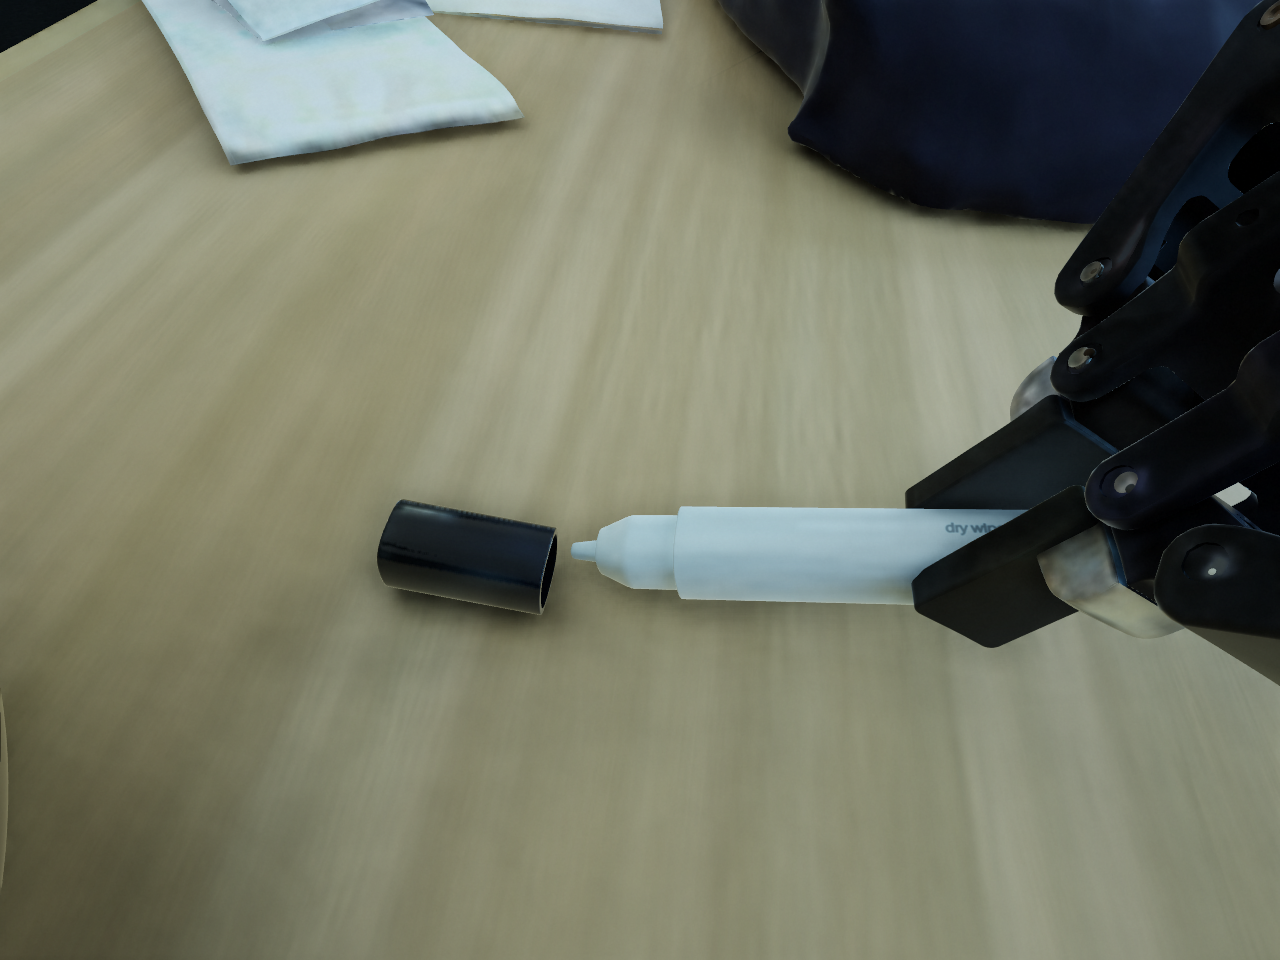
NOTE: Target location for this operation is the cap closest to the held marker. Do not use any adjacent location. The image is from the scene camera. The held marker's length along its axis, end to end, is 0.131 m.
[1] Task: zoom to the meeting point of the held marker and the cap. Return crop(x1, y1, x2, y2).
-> crop(520, 430, 730, 640)
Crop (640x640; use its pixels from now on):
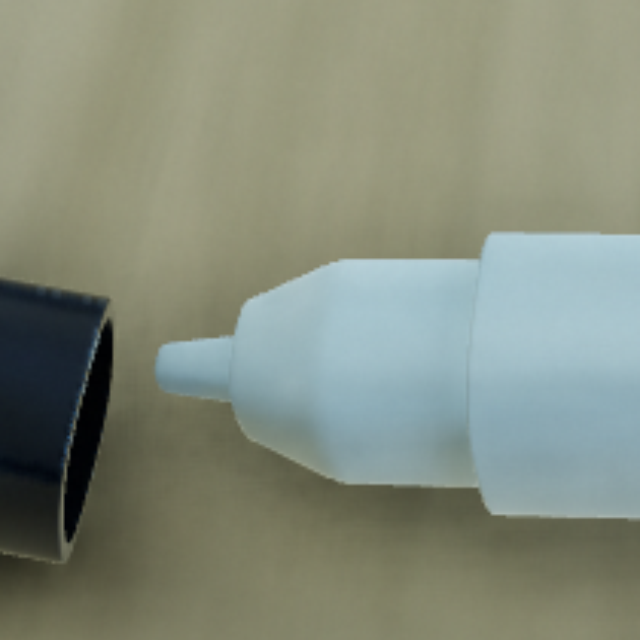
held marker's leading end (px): x=155, y=368
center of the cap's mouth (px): x=88, y=431
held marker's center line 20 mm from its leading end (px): x=421, y=373
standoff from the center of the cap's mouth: 4 mm
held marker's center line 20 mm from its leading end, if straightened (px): x=422, y=418
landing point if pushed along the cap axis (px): x=108, y=359
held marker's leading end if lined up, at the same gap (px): x=136, y=440
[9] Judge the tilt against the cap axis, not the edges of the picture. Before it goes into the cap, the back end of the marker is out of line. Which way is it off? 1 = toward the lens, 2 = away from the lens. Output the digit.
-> 1
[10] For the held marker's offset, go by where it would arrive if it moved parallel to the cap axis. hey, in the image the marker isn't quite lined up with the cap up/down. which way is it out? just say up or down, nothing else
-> up
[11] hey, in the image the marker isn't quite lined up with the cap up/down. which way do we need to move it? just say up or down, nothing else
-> down
